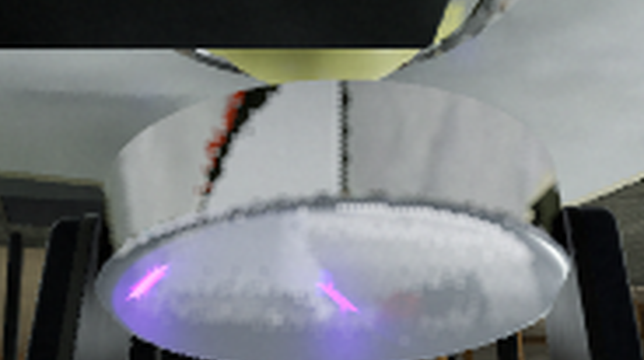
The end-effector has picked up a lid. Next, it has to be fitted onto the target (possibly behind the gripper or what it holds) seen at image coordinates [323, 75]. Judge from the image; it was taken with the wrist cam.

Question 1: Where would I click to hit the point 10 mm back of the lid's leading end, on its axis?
[332, 274]

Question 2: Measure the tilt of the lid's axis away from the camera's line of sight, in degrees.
63

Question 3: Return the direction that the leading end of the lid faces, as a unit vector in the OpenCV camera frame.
[-0.03, -0.92, 0.40]

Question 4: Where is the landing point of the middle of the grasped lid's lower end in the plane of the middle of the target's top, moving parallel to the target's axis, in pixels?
[325, 75]

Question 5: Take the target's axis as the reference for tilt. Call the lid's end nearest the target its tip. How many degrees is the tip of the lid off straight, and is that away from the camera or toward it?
10°, away from the camera

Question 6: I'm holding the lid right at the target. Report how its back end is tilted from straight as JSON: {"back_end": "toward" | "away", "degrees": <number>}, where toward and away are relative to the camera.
{"back_end": "toward", "degrees": 10}

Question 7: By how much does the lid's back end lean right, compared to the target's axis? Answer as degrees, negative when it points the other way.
0

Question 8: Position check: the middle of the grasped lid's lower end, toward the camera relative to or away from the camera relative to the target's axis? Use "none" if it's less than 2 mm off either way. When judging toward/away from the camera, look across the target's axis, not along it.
none

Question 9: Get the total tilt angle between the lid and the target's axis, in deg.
10
